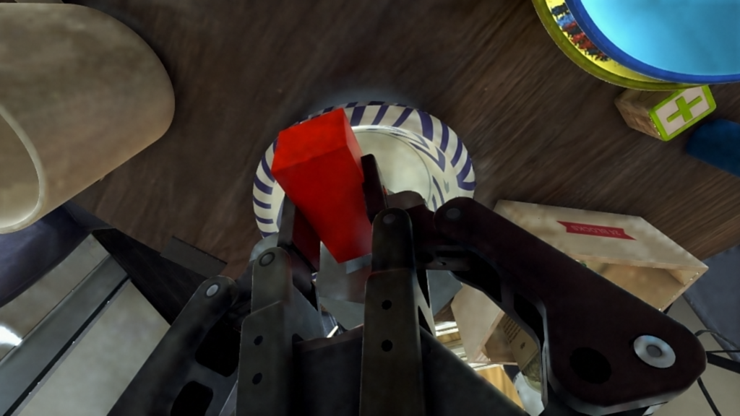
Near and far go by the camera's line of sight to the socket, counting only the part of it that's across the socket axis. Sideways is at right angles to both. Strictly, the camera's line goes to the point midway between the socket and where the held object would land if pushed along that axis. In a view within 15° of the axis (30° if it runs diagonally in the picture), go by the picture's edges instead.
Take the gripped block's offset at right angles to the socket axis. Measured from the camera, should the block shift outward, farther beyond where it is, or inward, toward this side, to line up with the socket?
Outward
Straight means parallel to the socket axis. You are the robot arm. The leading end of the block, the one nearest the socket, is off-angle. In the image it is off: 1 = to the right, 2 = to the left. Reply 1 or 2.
2
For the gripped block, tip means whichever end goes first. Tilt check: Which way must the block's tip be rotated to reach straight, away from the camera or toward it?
The tip must be rotated 13° toward the camera.
